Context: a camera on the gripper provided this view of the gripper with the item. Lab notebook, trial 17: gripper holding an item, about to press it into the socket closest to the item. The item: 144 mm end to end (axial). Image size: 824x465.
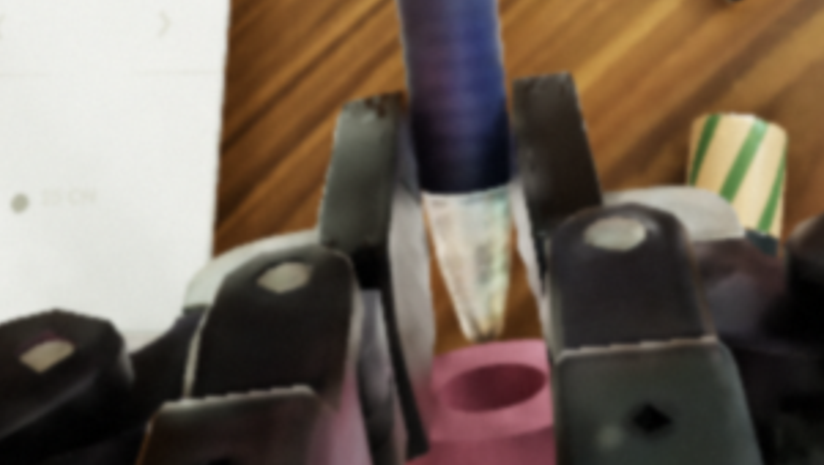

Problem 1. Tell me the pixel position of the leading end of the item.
(484, 338)
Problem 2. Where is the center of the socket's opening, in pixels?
(492, 386)
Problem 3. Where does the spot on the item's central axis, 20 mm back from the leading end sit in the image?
(465, 169)
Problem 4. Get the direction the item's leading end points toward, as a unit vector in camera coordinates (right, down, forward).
[0.10, 0.98, 0.16]
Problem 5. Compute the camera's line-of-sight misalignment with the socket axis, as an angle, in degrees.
68
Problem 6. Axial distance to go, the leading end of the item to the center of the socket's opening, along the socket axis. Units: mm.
5.1 mm
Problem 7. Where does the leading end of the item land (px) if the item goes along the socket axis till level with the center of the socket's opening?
(490, 381)
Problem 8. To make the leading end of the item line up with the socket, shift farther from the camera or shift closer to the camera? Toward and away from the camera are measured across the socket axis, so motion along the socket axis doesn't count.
Closer
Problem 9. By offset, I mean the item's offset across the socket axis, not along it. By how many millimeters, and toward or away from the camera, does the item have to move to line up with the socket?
1.7 mm toward the camera.
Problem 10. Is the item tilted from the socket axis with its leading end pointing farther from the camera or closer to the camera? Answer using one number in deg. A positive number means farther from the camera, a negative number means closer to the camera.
5
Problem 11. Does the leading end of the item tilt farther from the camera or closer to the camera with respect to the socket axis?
Farther
